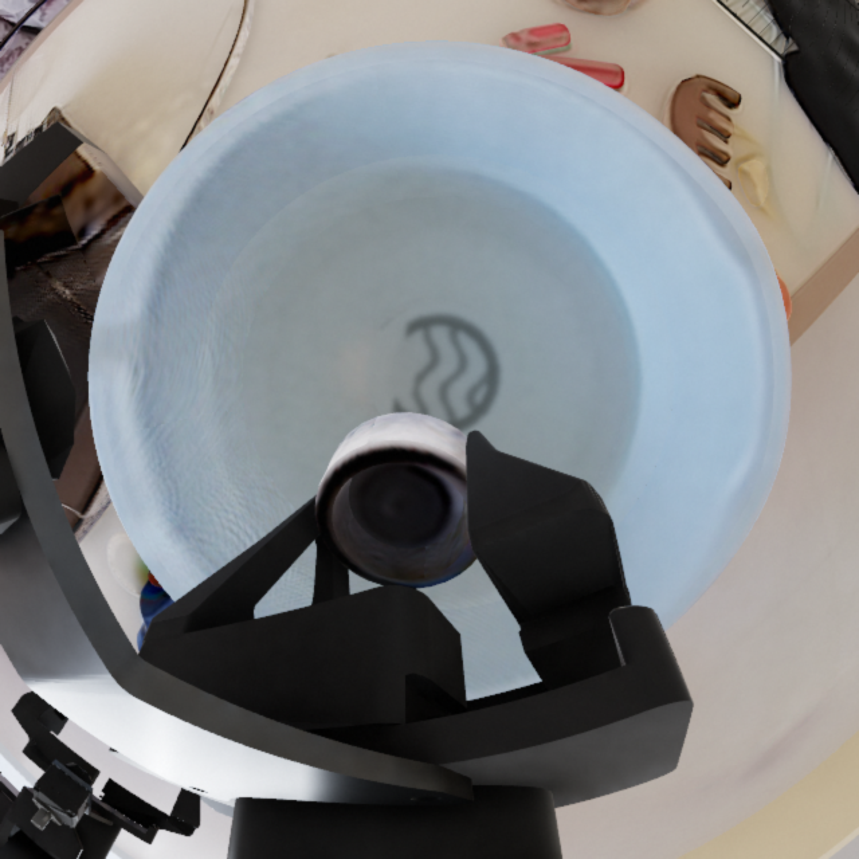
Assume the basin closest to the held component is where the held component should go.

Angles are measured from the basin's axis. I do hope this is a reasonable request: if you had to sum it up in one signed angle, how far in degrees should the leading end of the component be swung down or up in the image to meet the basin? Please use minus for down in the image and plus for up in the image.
-11°

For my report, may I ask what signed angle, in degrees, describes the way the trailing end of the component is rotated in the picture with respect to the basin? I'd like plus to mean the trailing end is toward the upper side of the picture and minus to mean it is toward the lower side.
-11°

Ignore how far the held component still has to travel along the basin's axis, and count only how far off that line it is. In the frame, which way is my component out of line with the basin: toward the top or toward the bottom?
bottom
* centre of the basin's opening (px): (426, 400)
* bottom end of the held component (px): (408, 490)
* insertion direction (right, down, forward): [0.03, -0.18, 0.98]
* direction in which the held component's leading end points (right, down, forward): [0.05, -0.36, 0.93]
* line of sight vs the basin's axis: 7°

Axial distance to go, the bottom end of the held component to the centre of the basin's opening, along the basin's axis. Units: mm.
Unclear when looking along the axis: roughly 0 to 9 mm. A side view would help.
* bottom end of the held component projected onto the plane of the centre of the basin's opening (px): (409, 484)
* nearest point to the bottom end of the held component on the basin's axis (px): (425, 402)
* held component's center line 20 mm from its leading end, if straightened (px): (403, 511)
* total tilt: 11°
